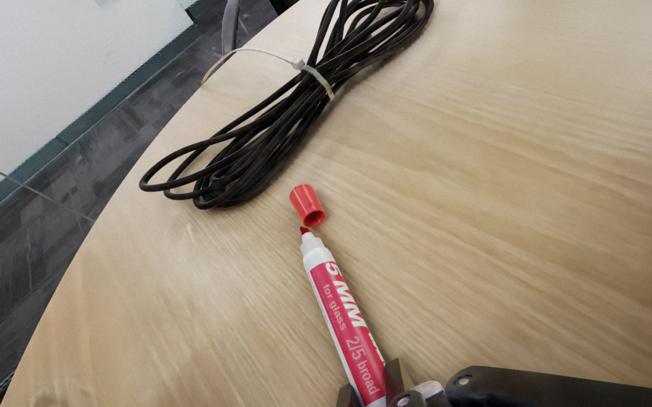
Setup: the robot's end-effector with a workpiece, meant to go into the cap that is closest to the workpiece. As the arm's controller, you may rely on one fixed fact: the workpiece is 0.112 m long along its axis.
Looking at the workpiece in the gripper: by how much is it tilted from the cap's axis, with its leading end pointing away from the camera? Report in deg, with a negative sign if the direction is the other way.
-4.2
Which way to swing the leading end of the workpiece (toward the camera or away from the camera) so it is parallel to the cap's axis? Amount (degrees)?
away, 4.2 deg
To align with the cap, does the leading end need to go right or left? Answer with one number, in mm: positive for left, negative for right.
-9.0
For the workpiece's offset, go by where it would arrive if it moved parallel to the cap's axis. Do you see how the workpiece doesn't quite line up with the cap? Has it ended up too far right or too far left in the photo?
It's ended up too far left.
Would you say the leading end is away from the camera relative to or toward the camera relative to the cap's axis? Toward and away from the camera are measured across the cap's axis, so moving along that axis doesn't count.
toward
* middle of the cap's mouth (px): (314, 218)
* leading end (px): (301, 227)
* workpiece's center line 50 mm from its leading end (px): (335, 303)
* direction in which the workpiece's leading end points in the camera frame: [-0.38, -0.71, 0.59]
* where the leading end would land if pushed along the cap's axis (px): (298, 219)
